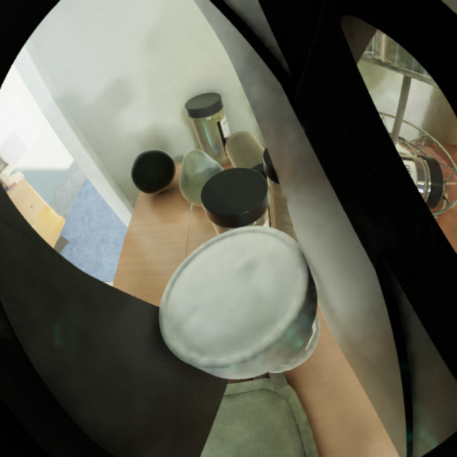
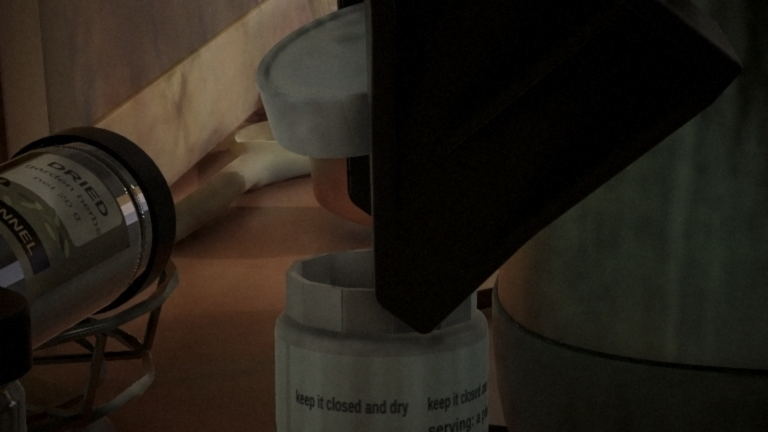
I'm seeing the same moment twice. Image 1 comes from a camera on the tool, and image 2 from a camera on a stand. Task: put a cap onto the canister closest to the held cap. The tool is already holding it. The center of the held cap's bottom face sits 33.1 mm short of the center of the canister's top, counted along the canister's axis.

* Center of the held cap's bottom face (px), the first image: (243, 307)
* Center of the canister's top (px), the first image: (276, 323)
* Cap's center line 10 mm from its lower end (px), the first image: (227, 289)
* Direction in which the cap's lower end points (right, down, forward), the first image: [0.46, 0.69, 0.56]
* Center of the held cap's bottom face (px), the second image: (382, 102)
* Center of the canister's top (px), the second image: (381, 269)
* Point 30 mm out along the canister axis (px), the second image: (381, 111)
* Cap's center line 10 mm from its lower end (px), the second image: (368, 54)
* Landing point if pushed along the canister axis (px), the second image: (383, 280)
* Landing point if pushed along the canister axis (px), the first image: (254, 329)

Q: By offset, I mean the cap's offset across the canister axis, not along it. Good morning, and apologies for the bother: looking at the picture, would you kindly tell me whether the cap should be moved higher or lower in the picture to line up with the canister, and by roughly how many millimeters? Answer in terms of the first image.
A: Higher, by 1.5 mm

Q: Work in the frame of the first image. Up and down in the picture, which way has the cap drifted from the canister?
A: Down

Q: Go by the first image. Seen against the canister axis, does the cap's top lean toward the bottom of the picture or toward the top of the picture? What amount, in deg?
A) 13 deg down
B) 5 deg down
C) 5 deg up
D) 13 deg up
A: D

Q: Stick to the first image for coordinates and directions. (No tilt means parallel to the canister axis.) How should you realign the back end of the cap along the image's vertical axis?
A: Tilt it down
